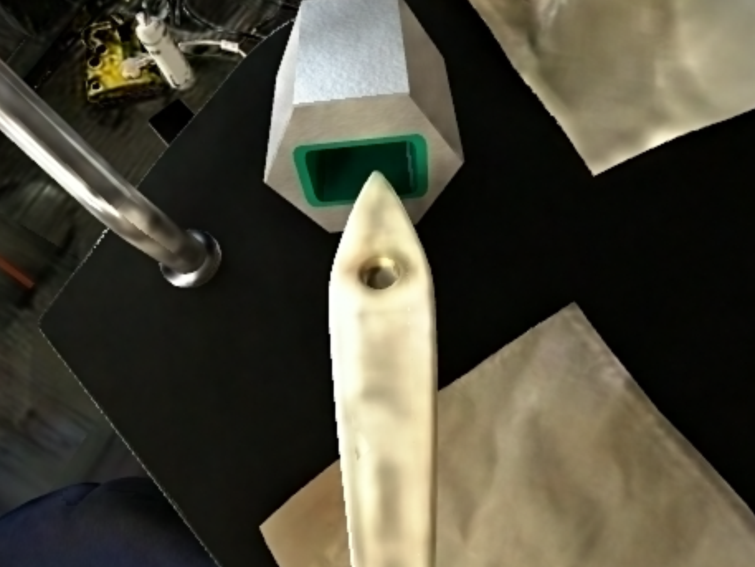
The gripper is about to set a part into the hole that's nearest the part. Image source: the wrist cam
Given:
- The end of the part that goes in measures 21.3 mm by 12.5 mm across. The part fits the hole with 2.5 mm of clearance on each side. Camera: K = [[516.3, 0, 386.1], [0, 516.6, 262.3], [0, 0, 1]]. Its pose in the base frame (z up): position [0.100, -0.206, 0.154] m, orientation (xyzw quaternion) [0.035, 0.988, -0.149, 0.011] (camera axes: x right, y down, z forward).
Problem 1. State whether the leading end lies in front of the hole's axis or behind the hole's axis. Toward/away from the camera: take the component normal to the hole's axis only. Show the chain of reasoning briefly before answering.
Leading end at [378, 186], hole at [363, 173]
Gap along the axis ≈ 2.4 mm
Pushed straight in, it lands at [377, 179]
Its miss has a component of 6.6 px away from the viewer
Scale that way ≈ 2.97 px/mm
Offset = 6.6 / 2.97 = 2.2 mm
Answer: behind
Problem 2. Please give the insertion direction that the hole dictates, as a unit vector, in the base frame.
[0.00, -0.95, -0.32]
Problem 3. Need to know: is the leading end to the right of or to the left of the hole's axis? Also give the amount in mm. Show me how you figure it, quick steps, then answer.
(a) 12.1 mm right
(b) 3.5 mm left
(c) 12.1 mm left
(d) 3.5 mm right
Leading end at [378, 186], hole at [363, 173]
Gap along the axis ≈ 2.4 mm
Pushed straight in, it lands at [377, 179]
Its miss has a component of 14.2 px to the right
Scale that way ≈ 4.09 px/mm
Offset = 14.2 / 4.09 = 3.5 mm
Answer: d
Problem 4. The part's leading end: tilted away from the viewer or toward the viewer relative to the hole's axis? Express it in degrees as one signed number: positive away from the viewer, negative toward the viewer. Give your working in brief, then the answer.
If it were straight, the part would be seen about 45° from end-on
It's seen about 47° from end-on
Its back end leans 47 - 45 = 2° away from the viewer, so its leading end points toward the viewer
Answer: -2
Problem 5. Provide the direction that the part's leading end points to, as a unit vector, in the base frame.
[0.00, -0.95, -0.30]
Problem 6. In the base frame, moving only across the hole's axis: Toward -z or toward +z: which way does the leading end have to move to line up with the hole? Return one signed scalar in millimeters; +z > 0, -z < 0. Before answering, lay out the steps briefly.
Move to the right ≈ -3.5 mm, along [-1.00, 0.01, -0.04]
Move away from the viewer ≈ -2.2 mm, along [0.04, 0.32, -0.95]
z: -3.5 × -0.04 + -2.2 × -0.95 = 2.2 mm
Answer: 2.2
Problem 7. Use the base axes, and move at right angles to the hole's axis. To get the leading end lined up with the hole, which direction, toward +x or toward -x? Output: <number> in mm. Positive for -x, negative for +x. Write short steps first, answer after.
Move to the right ≈ -3.5 mm, along [-1.00, 0.01, -0.04]
Move away from the viewer ≈ -2.2 mm, along [0.04, 0.32, -0.95]
x: -3.5 × -1.0 + -2.2 × 0.04 = 3.4 mm
Answer: -3.4
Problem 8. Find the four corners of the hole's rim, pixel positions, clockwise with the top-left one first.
[302, 151], [415, 139], [418, 193], [317, 203]
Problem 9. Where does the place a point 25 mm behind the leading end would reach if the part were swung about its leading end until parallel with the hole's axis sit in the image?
[383, 269]
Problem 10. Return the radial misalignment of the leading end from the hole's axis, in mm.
4.1 mm
